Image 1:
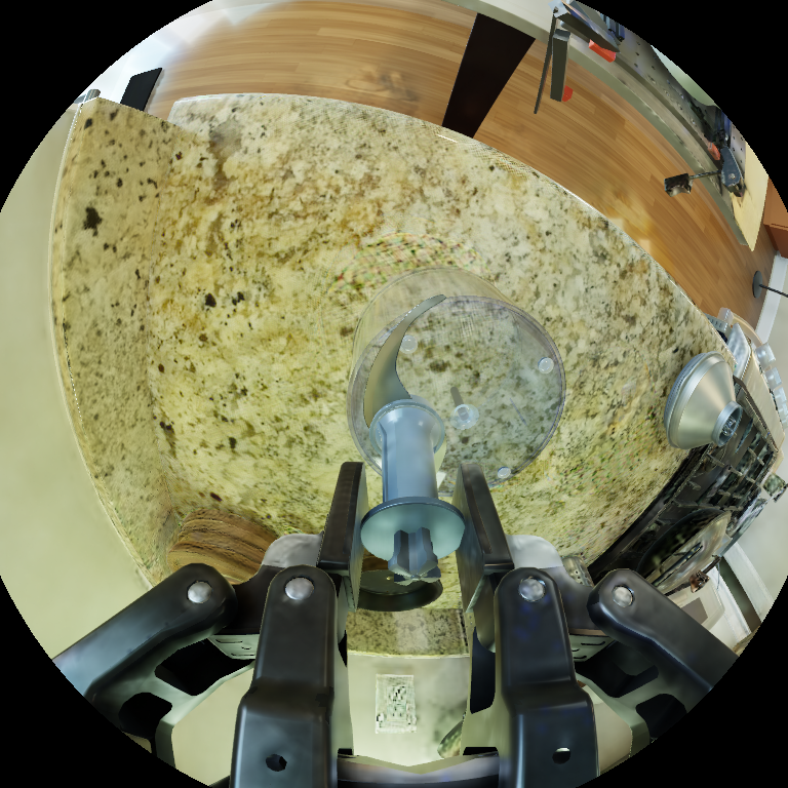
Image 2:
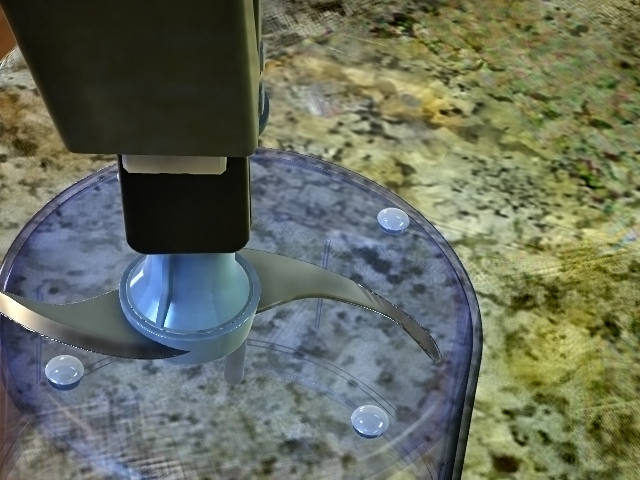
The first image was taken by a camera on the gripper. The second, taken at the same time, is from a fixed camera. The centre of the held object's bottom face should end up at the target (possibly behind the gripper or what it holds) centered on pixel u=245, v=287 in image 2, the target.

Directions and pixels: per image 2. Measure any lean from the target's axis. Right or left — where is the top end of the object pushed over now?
It is pushed over to the left.
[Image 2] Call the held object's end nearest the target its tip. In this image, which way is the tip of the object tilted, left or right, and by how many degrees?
Right, 2 degrees
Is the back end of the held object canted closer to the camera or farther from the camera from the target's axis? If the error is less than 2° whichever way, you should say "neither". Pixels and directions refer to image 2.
neither
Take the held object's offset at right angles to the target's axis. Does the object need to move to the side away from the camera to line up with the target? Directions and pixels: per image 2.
Yes
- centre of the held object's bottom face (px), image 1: (406, 422)
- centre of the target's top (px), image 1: (465, 421)
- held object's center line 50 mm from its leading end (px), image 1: (411, 517)
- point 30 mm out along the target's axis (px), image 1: (480, 460)
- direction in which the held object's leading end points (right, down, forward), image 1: [0.01, -0.44, 0.90]
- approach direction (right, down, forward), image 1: [-0.02, -0.46, 0.89]
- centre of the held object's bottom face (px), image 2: (189, 319)
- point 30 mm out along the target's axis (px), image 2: (255, 190)
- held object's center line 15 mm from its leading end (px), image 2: (190, 267)
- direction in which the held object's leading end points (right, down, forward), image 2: [-0.08, 0.72, 0.68]
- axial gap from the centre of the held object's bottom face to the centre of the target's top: 19 mm
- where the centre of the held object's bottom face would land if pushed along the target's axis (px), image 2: (185, 380)
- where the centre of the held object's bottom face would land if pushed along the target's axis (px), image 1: (404, 399)
